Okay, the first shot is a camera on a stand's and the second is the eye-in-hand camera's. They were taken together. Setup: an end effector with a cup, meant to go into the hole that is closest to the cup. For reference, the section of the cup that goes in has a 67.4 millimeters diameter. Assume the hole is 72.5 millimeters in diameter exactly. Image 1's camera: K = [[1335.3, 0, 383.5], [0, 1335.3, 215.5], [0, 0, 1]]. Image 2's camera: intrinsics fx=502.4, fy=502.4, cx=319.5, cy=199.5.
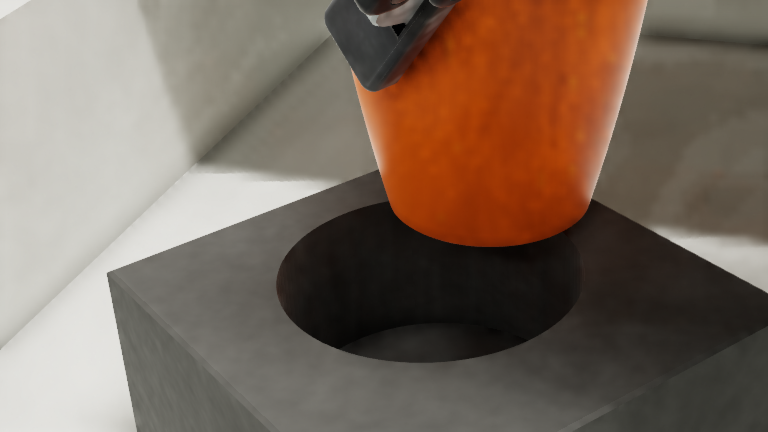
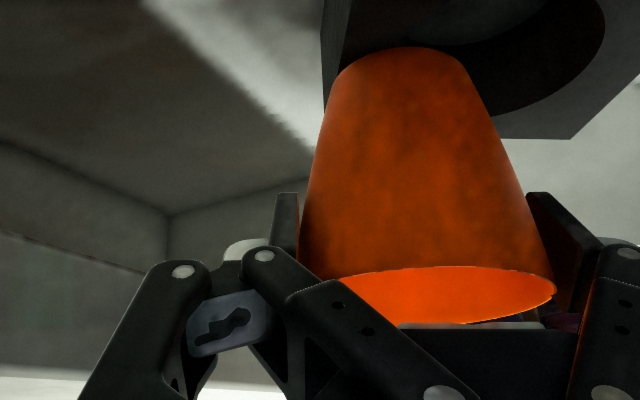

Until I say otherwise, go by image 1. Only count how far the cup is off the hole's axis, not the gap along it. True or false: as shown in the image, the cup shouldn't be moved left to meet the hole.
False
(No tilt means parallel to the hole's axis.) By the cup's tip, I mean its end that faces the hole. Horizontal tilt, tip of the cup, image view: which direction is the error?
Left
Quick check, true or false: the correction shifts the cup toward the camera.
True
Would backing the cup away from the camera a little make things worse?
Yes
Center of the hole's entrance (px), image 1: (429, 271)
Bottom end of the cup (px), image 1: (488, 198)
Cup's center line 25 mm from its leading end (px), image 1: (489, 108)
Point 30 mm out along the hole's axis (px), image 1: (424, 158)
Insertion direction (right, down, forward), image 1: [0.06, 0.87, 0.50]
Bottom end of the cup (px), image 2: (398, 92)
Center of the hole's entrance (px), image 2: (490, 63)
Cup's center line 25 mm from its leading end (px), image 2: (403, 150)
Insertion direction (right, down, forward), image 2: [-0.04, -0.91, 0.41]
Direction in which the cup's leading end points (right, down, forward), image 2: [-0.01, -0.91, 0.42]
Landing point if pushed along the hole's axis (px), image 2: (397, 86)
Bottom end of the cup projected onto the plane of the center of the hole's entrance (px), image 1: (489, 207)
